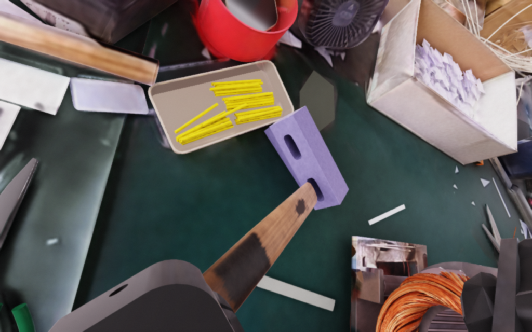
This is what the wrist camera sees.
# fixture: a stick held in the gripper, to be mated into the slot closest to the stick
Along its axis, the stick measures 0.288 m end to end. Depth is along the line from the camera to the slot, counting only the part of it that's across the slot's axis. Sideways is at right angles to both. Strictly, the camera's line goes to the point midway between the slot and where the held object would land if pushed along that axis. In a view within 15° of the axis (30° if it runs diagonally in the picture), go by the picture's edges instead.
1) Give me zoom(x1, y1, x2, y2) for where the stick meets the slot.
zoom(260, 130, 360, 230)
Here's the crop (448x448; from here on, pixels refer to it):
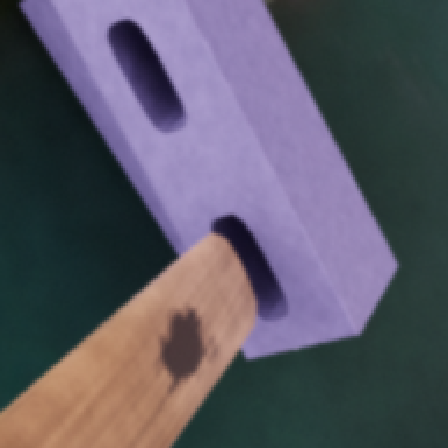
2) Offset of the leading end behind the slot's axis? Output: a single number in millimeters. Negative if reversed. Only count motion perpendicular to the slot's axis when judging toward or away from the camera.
-6
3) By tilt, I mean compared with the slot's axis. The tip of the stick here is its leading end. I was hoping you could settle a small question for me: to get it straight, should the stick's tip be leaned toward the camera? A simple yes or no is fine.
Yes
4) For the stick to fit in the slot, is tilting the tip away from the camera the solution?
No
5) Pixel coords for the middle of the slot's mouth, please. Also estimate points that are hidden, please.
[249, 268]
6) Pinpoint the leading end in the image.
[240, 269]
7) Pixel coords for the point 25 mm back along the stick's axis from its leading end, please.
[198, 315]
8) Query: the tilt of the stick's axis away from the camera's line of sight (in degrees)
30
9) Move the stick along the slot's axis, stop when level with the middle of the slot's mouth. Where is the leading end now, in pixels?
[257, 246]
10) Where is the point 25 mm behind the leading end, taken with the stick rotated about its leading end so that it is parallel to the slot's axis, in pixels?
[194, 331]
